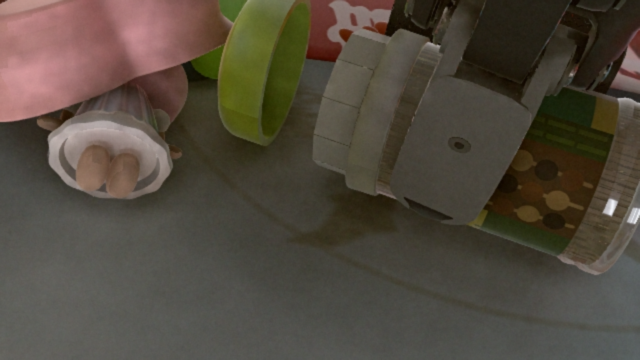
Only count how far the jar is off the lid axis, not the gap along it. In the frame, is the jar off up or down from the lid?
down

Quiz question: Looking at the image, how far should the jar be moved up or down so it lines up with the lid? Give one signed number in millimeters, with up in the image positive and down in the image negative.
+2.8 mm

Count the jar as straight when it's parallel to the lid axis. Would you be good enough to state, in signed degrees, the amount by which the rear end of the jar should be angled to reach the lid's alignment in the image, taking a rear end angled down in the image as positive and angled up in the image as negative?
-2°

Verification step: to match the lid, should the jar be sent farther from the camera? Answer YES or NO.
YES

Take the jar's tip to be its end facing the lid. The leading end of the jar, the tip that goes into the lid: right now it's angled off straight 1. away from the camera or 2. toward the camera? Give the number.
1

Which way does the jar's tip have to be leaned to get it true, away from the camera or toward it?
Toward

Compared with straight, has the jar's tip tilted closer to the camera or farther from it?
Farther from the camera.
